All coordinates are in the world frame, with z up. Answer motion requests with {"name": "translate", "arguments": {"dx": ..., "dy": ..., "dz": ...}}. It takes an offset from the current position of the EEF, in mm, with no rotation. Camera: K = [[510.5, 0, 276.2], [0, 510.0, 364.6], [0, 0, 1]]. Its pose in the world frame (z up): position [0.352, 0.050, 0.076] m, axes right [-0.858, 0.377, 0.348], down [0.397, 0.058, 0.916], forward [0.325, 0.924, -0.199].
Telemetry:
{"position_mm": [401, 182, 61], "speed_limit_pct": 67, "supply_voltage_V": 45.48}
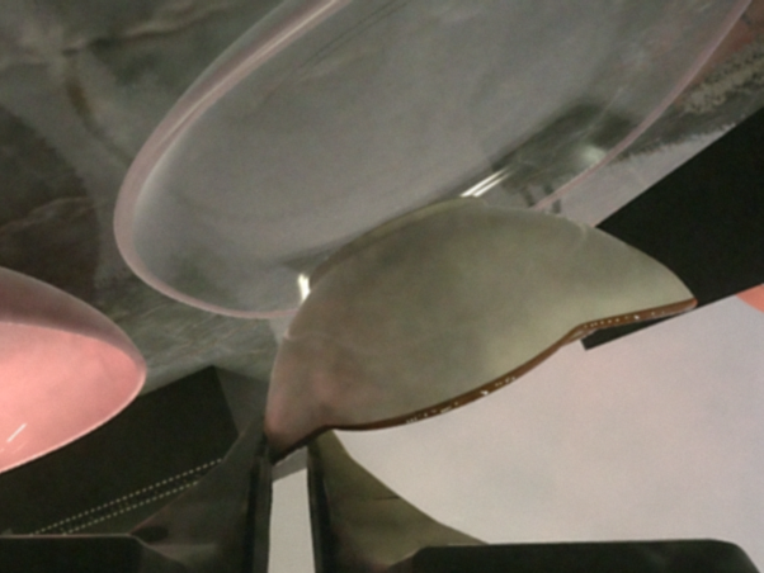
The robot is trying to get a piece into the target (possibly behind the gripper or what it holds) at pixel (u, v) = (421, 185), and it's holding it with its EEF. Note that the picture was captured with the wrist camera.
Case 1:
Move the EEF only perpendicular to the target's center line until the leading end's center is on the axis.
{"name": "translate", "arguments": {"dx": -13, "dy": -5, "dz": 0}}
